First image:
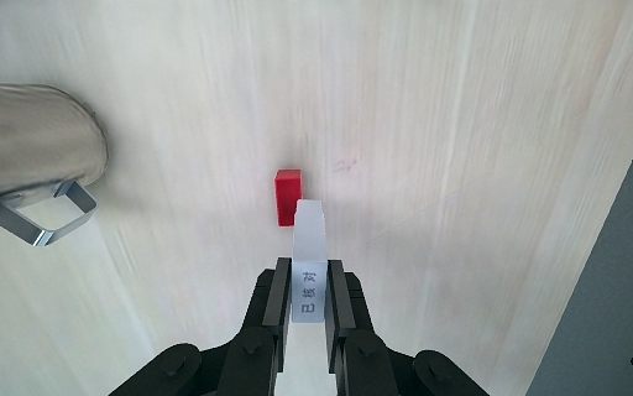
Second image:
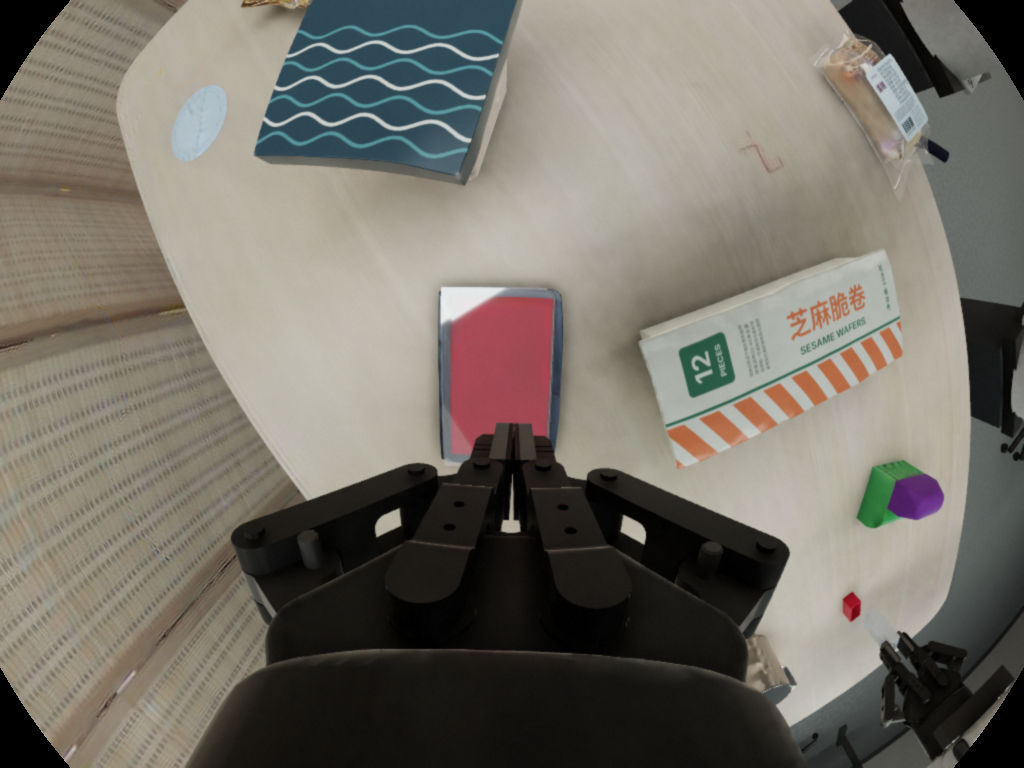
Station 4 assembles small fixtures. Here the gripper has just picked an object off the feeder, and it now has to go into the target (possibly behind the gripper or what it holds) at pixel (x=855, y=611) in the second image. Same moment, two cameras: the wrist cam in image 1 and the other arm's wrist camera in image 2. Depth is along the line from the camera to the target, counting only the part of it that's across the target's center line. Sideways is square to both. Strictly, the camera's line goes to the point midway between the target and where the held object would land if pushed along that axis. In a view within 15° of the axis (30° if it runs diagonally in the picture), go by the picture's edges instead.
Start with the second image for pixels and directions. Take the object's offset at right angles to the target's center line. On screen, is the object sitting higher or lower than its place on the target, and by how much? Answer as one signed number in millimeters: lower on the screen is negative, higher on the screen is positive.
+9 mm
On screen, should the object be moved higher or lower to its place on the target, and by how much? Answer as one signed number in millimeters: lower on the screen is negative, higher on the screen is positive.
-9 mm
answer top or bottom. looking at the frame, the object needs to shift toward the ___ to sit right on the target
bottom
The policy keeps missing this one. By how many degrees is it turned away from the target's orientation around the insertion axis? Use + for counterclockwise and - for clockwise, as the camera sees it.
-3°
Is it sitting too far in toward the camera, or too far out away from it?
Too far out away from it
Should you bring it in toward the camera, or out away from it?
In toward the camera
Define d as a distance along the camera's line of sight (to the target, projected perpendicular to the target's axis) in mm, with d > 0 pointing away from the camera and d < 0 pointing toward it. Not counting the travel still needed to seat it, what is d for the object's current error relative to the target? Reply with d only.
13
